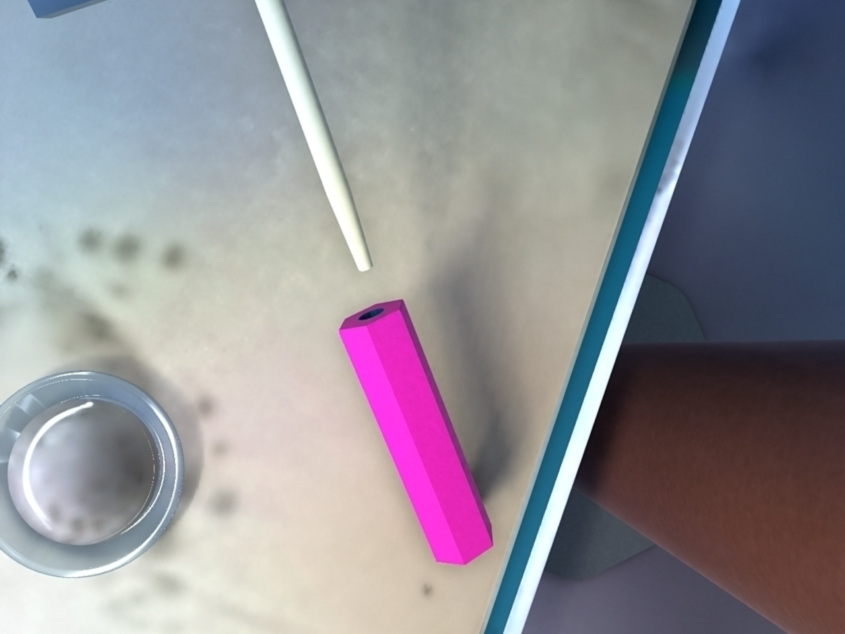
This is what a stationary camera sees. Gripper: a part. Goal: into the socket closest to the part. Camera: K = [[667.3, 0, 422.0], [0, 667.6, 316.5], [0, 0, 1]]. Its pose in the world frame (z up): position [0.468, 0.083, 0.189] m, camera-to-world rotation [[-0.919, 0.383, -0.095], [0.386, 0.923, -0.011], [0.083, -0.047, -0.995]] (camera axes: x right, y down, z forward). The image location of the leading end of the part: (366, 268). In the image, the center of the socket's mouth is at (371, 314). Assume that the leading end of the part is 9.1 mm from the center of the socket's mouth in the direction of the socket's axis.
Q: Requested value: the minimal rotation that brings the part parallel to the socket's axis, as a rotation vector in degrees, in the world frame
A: [15, 0, 1]
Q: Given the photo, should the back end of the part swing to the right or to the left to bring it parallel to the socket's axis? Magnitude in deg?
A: Left, 2°
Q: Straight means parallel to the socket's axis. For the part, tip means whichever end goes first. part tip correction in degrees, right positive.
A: 2
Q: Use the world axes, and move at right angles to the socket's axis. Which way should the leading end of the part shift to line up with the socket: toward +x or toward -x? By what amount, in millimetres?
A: +x, 2.8 mm
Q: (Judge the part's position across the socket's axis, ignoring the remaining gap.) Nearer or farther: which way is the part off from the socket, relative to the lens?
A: Farther
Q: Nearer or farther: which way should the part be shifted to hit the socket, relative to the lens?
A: Nearer
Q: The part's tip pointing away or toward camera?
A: away
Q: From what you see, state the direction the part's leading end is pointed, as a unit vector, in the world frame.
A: [0.02, 0.86, -0.52]
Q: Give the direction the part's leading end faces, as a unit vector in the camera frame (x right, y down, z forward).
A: [0.27, 0.82, 0.50]
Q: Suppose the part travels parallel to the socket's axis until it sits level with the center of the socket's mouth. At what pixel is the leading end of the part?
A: (382, 307)
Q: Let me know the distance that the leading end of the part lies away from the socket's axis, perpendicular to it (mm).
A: 3.5 mm
